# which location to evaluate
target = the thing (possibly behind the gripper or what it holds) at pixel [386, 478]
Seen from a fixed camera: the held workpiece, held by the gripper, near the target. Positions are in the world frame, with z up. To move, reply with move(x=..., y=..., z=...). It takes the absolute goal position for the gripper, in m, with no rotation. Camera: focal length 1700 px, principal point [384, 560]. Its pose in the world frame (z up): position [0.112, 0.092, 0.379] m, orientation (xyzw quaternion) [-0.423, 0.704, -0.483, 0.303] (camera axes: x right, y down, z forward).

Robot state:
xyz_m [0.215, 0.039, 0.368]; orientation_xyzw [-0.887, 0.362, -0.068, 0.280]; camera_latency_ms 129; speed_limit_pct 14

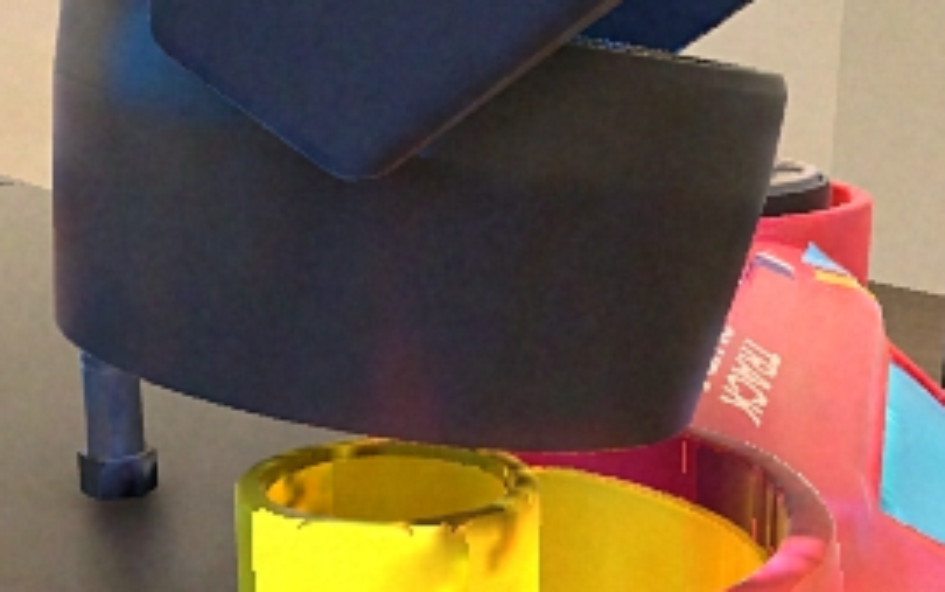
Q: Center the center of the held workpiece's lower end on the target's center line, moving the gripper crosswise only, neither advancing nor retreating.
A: move(x=0.207, y=0.042, z=0.368)

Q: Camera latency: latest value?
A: 129 ms
